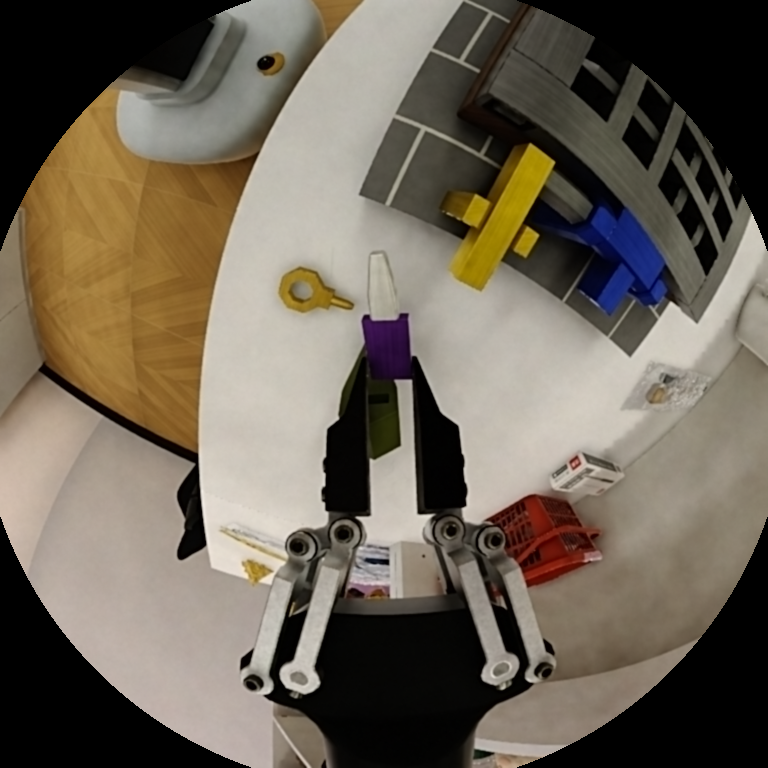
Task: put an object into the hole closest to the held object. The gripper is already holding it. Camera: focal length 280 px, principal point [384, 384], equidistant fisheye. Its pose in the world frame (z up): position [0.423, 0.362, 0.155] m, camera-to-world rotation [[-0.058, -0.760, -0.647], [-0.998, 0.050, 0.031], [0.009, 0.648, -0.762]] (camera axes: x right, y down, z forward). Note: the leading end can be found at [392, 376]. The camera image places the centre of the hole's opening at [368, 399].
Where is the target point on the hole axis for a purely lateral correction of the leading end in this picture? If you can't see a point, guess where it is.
[365, 379]

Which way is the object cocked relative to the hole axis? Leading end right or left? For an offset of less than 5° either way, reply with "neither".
neither

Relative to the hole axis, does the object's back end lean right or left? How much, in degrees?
1° left

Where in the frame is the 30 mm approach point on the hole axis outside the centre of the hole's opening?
[358, 341]

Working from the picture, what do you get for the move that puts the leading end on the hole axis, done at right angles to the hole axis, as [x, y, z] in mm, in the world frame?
[-0.3, 11.3, 0.7]

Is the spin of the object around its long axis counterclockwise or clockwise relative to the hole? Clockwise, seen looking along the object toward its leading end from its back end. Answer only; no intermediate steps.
Clockwise

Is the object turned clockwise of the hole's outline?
Yes.

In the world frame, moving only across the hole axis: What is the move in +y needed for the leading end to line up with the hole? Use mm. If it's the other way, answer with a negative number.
11

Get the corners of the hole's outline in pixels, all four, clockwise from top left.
[349, 396], [388, 393], [388, 402], [347, 405]

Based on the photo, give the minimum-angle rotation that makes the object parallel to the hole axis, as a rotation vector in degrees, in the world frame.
[0, 1, -1]

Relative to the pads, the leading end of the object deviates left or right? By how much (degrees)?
6° right

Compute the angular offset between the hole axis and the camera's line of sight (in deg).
47

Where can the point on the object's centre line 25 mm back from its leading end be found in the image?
[385, 323]

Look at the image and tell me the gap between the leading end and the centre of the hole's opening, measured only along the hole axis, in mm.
12

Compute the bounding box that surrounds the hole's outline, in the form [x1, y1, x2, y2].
[347, 393, 388, 405]

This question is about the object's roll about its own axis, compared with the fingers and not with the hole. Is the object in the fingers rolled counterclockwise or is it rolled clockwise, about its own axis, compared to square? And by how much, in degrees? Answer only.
8° clockwise

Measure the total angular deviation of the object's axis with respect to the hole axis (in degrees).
2
